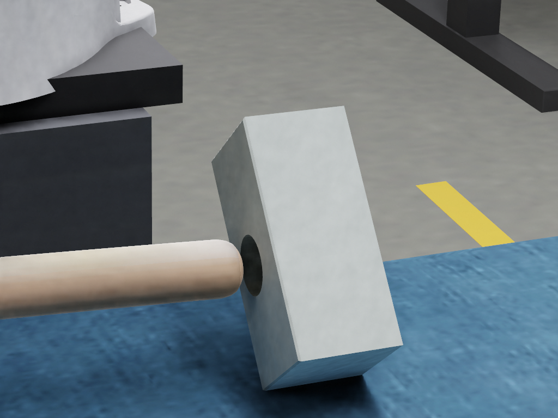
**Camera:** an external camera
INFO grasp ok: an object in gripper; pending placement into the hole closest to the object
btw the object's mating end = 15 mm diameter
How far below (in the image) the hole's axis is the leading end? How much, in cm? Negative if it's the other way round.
0.0
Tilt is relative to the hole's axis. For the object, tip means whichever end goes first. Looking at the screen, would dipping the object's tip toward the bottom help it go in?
No
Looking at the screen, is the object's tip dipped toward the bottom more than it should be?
Yes
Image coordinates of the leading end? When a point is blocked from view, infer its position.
(238, 267)
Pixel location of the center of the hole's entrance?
(251, 265)
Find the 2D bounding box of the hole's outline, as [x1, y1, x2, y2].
[240, 234, 262, 296]
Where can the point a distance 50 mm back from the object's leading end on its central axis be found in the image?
(41, 285)
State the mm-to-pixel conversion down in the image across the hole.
4.0
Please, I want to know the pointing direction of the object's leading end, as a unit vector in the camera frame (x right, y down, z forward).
[0.93, -0.08, 0.35]
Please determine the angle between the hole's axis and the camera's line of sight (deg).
71°
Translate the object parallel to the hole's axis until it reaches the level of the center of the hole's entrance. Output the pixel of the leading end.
(251, 265)
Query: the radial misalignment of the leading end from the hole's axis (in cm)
0.0 cm
